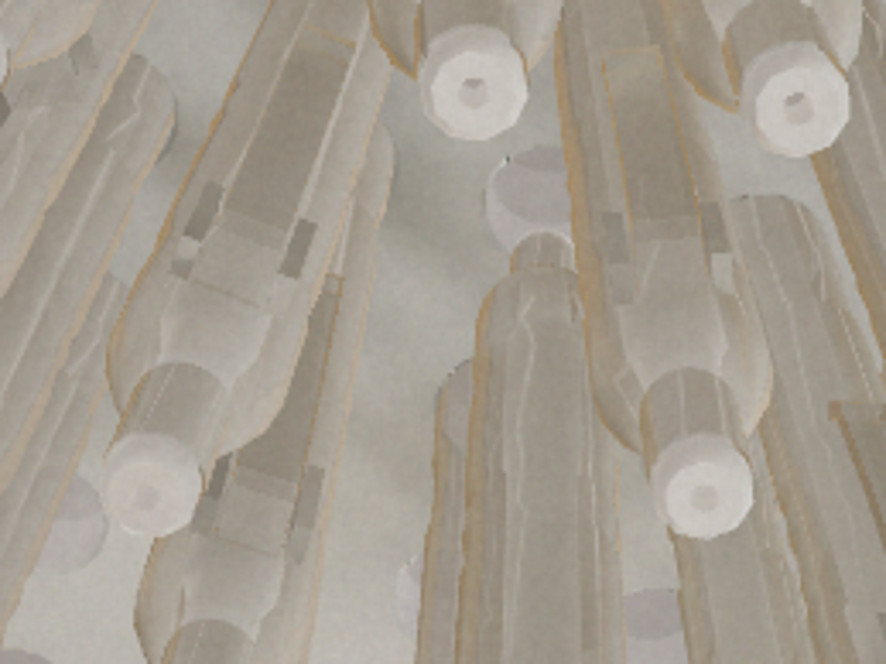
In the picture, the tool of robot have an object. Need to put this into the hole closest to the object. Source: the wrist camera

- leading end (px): (544, 254)
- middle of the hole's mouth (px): (548, 209)
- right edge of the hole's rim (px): (610, 210)
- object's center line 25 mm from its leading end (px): (543, 388)
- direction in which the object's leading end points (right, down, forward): [-0.01, -0.45, 0.90]
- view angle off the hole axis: 21°
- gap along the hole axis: 17.7 mm
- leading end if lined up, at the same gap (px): (546, 297)
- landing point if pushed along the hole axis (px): (546, 168)
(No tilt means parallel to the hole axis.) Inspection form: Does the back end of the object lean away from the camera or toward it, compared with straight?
The back end leans 2° toward the camera.
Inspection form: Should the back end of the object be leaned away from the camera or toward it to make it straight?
The back end should be leaned 2° away from the camera.
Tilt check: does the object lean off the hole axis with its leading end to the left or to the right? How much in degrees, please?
0°
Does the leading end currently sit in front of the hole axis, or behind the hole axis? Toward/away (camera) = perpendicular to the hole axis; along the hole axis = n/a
in front
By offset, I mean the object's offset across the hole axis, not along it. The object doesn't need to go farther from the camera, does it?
Yes, it does.
